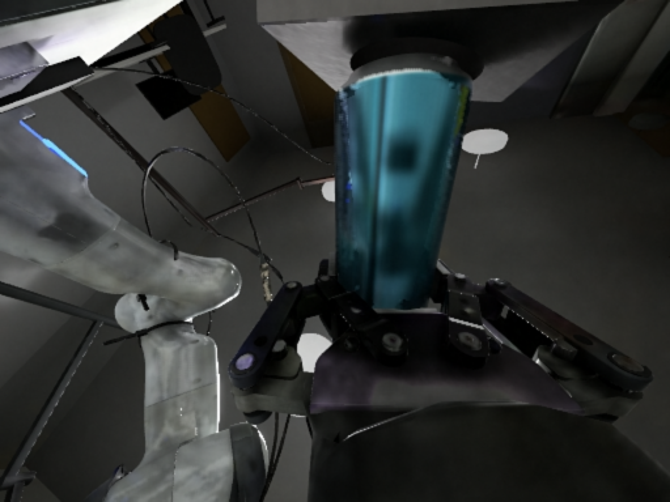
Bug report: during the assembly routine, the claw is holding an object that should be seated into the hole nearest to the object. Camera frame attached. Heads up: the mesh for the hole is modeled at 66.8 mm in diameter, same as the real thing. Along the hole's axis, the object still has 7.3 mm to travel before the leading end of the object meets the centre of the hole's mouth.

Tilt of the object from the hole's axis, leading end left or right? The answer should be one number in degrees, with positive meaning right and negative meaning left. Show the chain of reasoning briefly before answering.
Leading end at x=400, y=77
50 mm back along its center line: x=390, y=184
If it were straight, that would be at x=378, y=183
The difference has a component of 12.1 px right
At about 1.72 px/mm, that's 12.1 / 1.72 = 7.0 mm
Its back end leans asin(7.0 / 50) = 8° that way, so its leading end points left
So: -8

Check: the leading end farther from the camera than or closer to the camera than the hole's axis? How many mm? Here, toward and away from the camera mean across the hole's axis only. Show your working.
Leading end at x=400, y=77, hole at x=411, y=71
Gap along the axis ≈ 7.3 mm
Pushed straight in, it lands at x=404, y=58
Its miss has a component of 12.5 px closer to the camera
Scale that way ≈ 0.86 px/mm
Offset = 12.5 / 0.86 = 14.5 mm
So: 14.5 mm closer
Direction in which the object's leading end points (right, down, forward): [-0.01, -0.92, -0.40]
